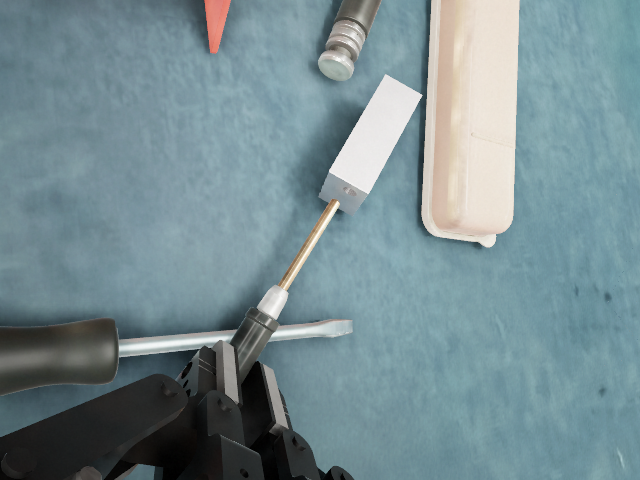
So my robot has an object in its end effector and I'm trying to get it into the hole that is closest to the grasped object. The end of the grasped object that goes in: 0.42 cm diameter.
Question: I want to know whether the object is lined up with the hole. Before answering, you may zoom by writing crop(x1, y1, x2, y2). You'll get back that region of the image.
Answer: crop(290, 160, 390, 260)
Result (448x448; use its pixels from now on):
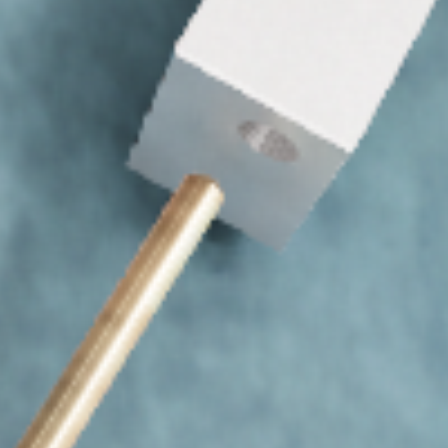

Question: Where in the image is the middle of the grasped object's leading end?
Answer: (209, 179)

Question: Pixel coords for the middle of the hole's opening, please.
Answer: (268, 142)

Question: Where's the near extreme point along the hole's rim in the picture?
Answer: (276, 129)

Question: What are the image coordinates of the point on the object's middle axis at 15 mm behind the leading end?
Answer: (129, 309)

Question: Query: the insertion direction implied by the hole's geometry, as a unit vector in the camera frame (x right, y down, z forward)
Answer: [0.47, -0.83, 0.30]

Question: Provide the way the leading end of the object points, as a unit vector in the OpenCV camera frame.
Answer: [0.51, -0.83, 0.24]

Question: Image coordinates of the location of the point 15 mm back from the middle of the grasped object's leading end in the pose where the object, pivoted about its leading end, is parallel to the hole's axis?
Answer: (135, 310)

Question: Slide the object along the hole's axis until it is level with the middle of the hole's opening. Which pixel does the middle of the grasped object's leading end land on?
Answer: (229, 144)

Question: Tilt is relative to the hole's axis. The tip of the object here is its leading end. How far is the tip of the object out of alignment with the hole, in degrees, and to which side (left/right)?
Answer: 2.2 degrees, right

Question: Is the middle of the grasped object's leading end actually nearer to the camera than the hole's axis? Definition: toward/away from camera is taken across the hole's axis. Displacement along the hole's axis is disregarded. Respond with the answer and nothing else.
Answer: No

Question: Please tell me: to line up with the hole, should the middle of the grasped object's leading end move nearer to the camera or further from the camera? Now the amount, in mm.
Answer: Nearer, 5 mm

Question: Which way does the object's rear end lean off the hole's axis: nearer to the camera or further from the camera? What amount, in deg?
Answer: Further, 3.8°

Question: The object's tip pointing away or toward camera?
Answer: toward
